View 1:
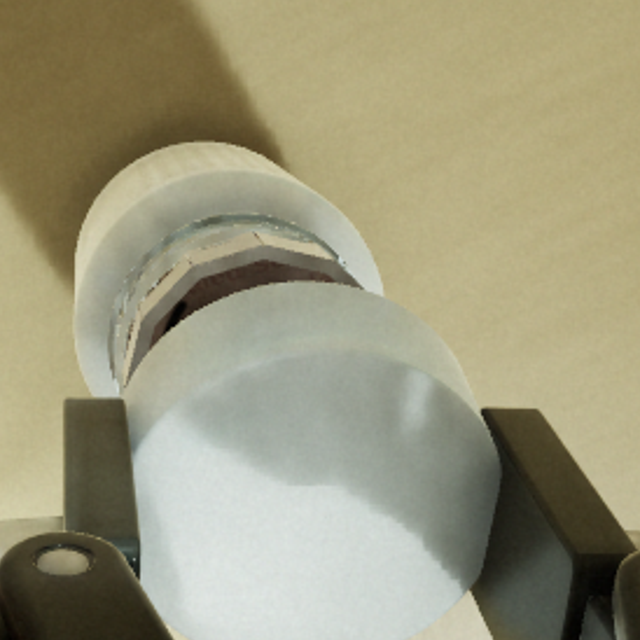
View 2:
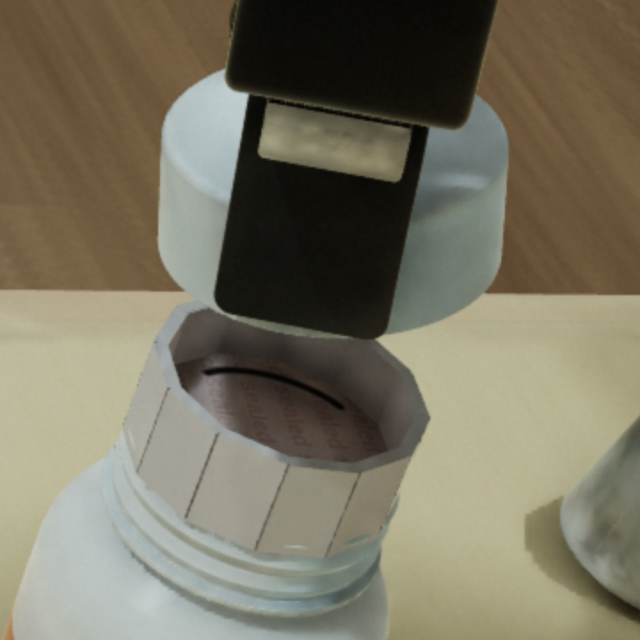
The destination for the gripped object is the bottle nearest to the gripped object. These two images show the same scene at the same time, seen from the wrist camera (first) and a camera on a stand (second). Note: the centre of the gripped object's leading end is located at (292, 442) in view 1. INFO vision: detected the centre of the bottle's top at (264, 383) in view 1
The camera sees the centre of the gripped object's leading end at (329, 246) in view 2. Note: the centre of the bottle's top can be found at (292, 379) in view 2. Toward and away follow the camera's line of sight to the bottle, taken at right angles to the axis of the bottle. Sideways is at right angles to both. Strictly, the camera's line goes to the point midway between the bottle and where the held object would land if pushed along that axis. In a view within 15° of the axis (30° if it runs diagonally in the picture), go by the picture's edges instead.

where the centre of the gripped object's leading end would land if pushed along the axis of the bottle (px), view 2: (278, 377)
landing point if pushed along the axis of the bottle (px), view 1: (268, 397)
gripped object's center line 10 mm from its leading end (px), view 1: (302, 488)

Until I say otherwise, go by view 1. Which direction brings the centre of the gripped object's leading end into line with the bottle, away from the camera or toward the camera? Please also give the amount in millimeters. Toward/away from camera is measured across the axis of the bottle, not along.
toward, 2.0 mm
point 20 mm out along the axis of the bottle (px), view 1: (286, 423)

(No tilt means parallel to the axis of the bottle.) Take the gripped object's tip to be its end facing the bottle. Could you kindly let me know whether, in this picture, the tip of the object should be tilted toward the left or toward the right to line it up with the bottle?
The tip should be tilted toward the left.

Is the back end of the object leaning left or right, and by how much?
Left, 8°

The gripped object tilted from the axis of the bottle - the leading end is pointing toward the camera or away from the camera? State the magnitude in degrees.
toward, 13°

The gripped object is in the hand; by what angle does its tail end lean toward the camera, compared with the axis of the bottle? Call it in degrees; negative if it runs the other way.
-13
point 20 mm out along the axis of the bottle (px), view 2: (339, 259)
